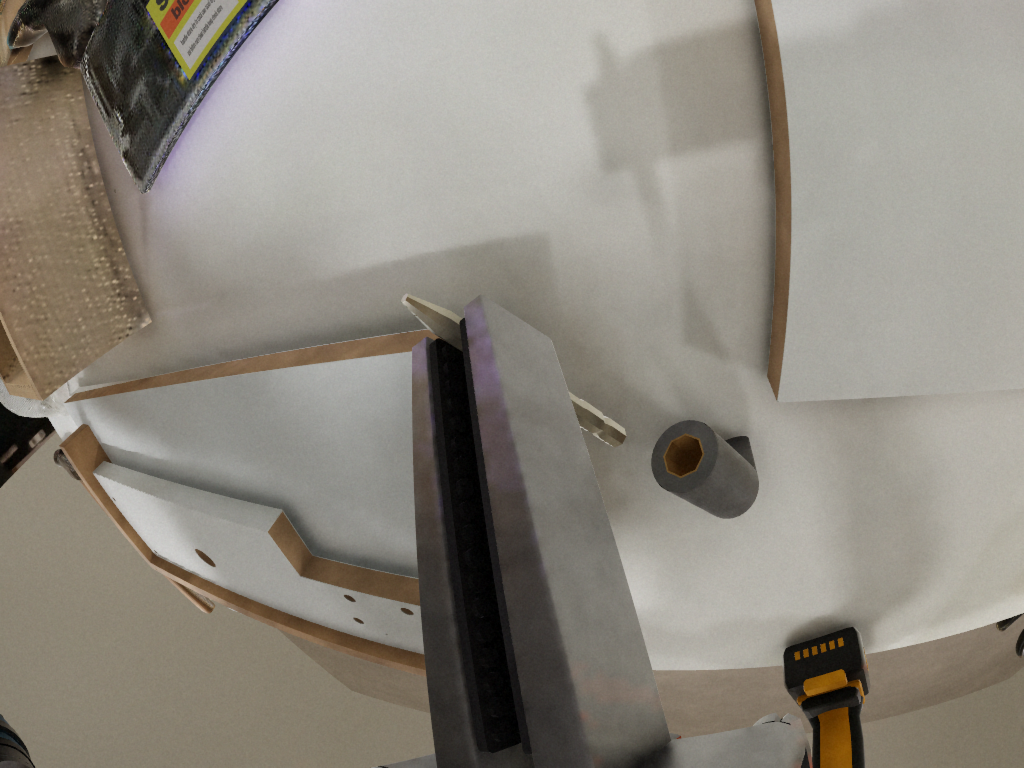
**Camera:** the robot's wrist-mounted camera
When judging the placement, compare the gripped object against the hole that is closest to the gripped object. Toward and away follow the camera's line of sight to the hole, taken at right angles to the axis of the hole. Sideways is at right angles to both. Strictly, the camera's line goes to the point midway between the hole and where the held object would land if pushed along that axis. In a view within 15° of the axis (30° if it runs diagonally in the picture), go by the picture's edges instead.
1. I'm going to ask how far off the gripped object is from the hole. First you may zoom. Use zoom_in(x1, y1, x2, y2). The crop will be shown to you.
zoom_in(530, 340, 730, 540)
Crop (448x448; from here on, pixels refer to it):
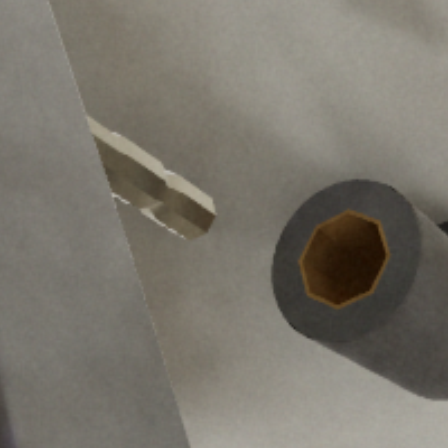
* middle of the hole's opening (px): (343, 258)
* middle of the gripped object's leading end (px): (194, 216)
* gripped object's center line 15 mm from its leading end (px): (128, 173)
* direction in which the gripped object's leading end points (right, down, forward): [0.67, 0.41, 0.62]
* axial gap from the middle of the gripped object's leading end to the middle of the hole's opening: 14.3 mm
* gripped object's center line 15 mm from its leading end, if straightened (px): (121, 172)
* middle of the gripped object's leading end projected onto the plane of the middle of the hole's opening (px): (252, 252)
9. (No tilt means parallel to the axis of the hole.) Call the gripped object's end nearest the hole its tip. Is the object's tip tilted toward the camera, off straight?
No.
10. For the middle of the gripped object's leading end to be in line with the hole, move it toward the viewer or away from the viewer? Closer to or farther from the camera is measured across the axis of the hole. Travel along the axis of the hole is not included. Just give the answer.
toward
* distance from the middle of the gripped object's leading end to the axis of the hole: 14.2 mm
